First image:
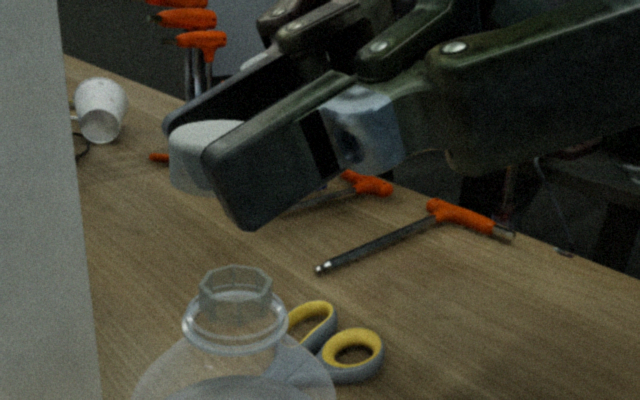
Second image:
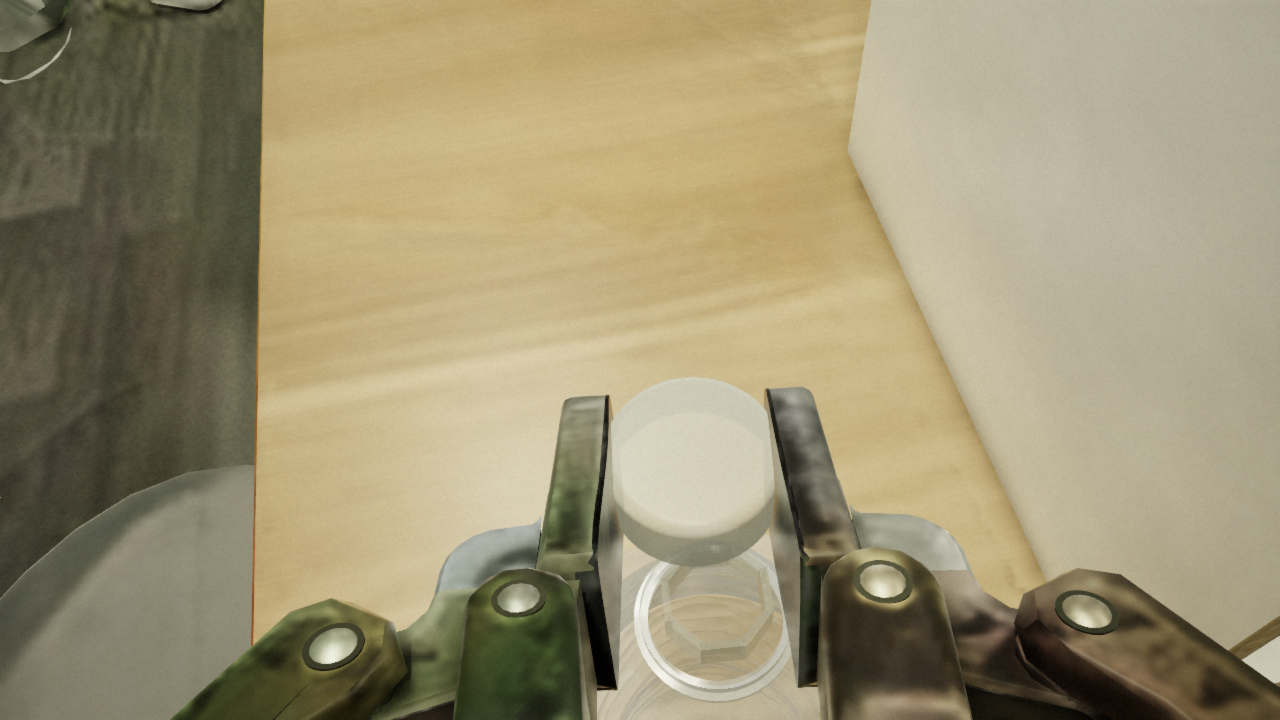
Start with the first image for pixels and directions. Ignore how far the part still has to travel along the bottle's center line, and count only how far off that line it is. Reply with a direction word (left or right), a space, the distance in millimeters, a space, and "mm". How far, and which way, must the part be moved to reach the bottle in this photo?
right 3.2 mm
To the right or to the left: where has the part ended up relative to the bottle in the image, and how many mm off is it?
To the left, 3.2 mm
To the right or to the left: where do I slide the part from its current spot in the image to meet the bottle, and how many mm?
To the right, 3.2 mm
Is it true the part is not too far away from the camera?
Yes
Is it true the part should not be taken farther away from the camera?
No
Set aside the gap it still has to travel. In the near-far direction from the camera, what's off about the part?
It's too near the camera.
